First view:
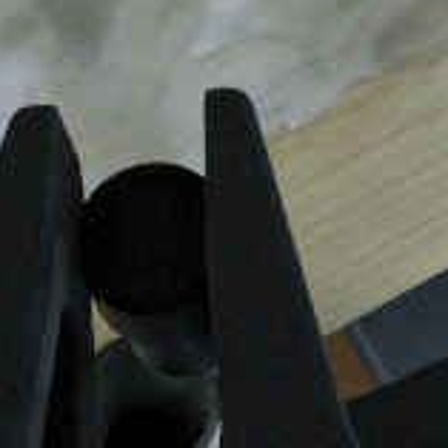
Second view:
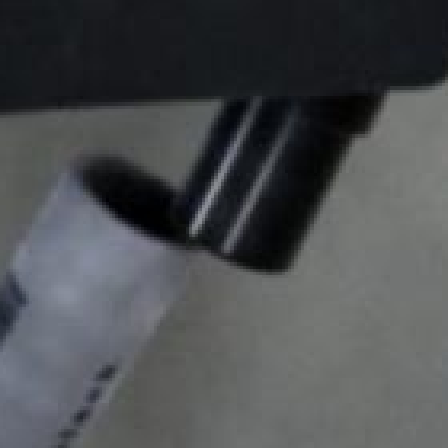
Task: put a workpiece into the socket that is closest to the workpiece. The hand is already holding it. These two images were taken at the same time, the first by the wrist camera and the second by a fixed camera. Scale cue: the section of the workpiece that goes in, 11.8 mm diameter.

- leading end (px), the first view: (187, 318)
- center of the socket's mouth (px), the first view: (147, 402)
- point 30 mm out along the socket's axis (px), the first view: (142, 276)
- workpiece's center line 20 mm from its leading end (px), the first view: (158, 249)
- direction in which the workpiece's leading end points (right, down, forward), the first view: [0.11, 0.51, 0.85]
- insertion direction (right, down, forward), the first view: [-0.03, 0.58, 0.81]
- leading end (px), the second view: (229, 243)
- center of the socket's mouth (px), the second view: (142, 198)
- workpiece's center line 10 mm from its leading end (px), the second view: (277, 142)
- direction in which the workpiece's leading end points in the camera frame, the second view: [-0.42, 0.89, 0.18]
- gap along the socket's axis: 0.1 cm
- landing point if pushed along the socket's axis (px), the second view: (223, 253)
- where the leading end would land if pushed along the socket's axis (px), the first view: (187, 322)

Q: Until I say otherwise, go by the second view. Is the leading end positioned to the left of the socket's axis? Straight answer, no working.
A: no

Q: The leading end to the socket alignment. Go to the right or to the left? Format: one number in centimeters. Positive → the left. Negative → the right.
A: +0.9

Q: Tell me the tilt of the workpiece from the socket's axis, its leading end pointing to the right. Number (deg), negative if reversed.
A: +6.9

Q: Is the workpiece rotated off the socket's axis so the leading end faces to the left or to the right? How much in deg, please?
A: right, 6.9°

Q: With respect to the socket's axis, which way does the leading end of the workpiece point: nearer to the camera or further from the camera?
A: nearer

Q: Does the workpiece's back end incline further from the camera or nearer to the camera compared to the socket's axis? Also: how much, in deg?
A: further, 5.7°

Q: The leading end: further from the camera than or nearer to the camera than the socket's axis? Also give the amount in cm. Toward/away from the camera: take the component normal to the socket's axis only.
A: nearer, 0.1 cm

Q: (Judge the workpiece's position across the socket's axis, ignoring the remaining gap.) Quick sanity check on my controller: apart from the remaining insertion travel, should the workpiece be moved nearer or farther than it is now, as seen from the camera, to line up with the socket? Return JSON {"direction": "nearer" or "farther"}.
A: {"direction": "farther"}

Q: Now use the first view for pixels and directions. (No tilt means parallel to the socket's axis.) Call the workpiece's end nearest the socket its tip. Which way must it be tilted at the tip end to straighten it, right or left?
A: left
